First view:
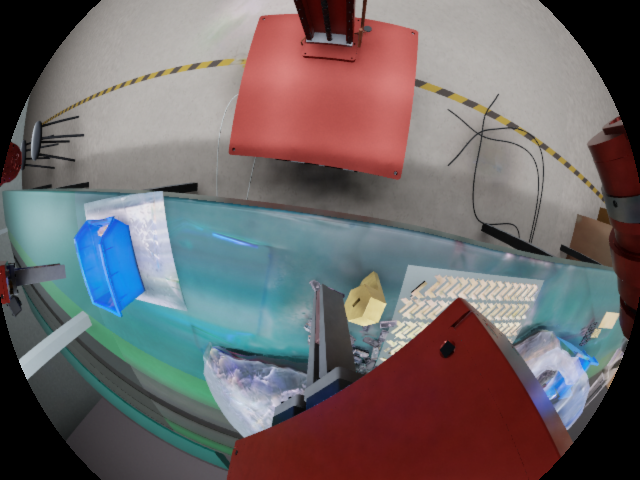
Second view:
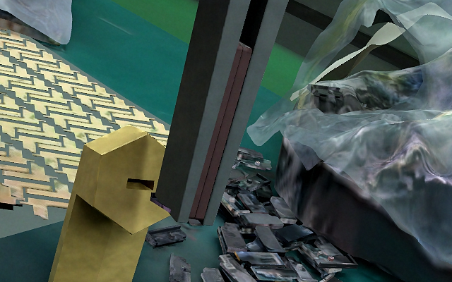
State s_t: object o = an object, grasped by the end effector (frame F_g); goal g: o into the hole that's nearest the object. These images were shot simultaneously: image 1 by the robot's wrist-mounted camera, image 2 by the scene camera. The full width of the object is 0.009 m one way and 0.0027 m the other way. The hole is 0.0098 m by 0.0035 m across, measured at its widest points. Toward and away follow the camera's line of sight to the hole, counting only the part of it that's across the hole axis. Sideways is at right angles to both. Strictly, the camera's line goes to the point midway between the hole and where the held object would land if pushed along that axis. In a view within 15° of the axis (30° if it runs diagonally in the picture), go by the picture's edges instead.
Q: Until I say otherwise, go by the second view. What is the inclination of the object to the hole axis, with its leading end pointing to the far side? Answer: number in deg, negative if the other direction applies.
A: 0.9
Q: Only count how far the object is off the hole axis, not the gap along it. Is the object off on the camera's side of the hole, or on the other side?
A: the other side
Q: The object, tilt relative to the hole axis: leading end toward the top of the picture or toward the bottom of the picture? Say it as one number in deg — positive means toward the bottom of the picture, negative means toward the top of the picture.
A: 0.1
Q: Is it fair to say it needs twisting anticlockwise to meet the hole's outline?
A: No
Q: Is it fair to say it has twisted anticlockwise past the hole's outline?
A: Yes
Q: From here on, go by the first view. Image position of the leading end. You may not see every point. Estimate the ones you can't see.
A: (341, 299)
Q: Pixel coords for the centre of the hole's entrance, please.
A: (356, 302)
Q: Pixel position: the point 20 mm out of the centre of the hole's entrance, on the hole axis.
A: (338, 295)
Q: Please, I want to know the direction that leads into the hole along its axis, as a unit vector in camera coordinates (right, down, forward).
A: [0.81, 0.45, 0.38]
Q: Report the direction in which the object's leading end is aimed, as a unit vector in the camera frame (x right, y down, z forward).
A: [0.80, 0.45, 0.40]
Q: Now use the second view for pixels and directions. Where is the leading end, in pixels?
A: (163, 196)
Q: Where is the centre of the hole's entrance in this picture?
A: (140, 184)
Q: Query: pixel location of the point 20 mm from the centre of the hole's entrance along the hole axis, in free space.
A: (162, 198)
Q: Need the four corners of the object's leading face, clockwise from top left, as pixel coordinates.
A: (150, 192), (176, 192), (176, 200), (150, 200)
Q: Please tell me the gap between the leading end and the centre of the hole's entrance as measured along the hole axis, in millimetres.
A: 14.3
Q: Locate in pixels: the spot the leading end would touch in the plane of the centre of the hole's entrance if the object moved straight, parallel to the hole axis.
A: (147, 186)
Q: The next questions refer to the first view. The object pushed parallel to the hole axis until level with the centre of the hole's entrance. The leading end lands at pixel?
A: (354, 304)
